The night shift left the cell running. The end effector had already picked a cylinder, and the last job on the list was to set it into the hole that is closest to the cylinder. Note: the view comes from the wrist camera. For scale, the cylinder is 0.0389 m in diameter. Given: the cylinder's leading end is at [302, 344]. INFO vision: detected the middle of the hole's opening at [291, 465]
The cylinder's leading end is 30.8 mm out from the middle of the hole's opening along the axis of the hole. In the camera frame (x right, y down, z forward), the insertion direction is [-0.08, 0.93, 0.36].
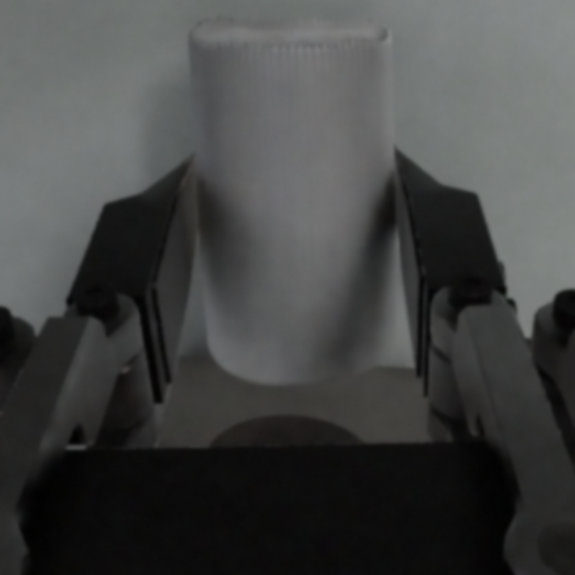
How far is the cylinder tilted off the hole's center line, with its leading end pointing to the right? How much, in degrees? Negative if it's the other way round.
6.0
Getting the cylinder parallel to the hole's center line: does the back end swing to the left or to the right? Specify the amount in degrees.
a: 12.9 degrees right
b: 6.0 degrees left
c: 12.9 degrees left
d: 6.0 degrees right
d
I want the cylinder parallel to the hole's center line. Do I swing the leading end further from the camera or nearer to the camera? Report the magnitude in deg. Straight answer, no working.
further, 1.2 degrees
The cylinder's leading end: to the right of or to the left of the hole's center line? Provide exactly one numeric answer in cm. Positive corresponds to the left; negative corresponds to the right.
-0.04
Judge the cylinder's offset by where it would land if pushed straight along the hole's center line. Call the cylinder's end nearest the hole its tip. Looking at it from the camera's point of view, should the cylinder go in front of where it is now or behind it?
behind
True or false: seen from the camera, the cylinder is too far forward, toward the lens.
True
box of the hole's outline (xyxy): [201, 415, 379, 527]
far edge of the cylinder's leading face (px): [305, 305]
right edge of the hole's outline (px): [382, 472]
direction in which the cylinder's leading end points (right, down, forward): [0.03, 0.94, 0.34]
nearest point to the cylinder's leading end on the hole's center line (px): [300, 339]
